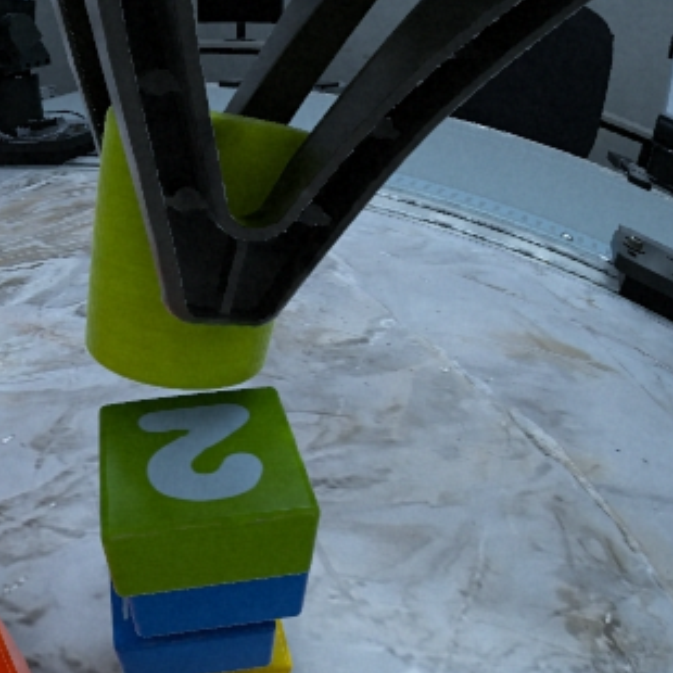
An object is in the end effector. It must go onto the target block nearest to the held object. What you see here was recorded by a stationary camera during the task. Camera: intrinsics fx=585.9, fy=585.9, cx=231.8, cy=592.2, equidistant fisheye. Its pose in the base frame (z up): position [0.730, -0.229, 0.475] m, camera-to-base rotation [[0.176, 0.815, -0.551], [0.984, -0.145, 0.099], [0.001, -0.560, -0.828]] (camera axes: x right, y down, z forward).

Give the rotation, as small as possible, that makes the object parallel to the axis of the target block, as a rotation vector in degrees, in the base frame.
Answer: [12, 5, 0]
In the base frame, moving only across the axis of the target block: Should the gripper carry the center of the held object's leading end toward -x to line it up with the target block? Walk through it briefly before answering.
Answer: Move to the right ≈ 2.6 mm, along [0.08, 1.00, 0.00]
Move away from the viewer ≈ -18.4 mm, along [-1.00, 0.08, 0.00]
x: 2.6 × 0.08 + -18.4 × -1.0 = 18.6 mm
Answer: no
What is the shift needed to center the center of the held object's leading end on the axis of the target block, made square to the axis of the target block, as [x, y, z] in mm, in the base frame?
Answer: [18.5, 1.1, 0.0]
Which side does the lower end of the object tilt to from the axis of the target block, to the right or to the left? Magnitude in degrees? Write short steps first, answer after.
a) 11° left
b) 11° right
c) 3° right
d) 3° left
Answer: Lower end at (175, 349)
30 mm back along its center line: (206, 163)
If it were straight, that would be at (163, 166)
The difference has a component of 44.0 px to the right
At about 7.58 px/mm, that's 44.0 / 7.58 = 5.8 mm
Its back end leans asin(5.8 / 30) = 11° that way, so its lower end points to the left
Answer: a
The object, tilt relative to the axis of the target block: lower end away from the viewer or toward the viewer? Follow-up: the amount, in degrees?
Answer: toward, 7°
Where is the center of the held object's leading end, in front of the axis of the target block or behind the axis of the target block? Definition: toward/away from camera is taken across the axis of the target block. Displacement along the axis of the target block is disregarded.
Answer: behind
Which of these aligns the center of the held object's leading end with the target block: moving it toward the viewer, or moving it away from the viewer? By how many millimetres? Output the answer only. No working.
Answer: toward, 18.4 mm
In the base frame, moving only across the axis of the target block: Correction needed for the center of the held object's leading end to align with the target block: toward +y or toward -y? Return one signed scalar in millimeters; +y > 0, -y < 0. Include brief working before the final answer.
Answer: Move to the right ≈ 2.6 mm, along [0.08, 1.00, 0.00]
Move away from the viewer ≈ -18.4 mm, along [-1.00, 0.08, 0.00]
y: 2.6 × 1.0 + -18.4 × 0.08 = 1.1 mm
Answer: +1.1
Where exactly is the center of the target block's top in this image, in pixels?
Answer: (199, 449)
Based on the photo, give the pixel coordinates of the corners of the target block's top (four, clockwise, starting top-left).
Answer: (96, 403), (276, 381), (326, 509), (100, 540)
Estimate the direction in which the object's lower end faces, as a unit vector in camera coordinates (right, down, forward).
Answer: [-0.18, 0.65, 0.74]
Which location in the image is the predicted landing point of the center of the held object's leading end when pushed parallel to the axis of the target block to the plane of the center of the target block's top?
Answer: (177, 376)
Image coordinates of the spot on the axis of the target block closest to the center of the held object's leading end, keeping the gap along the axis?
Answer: (197, 419)
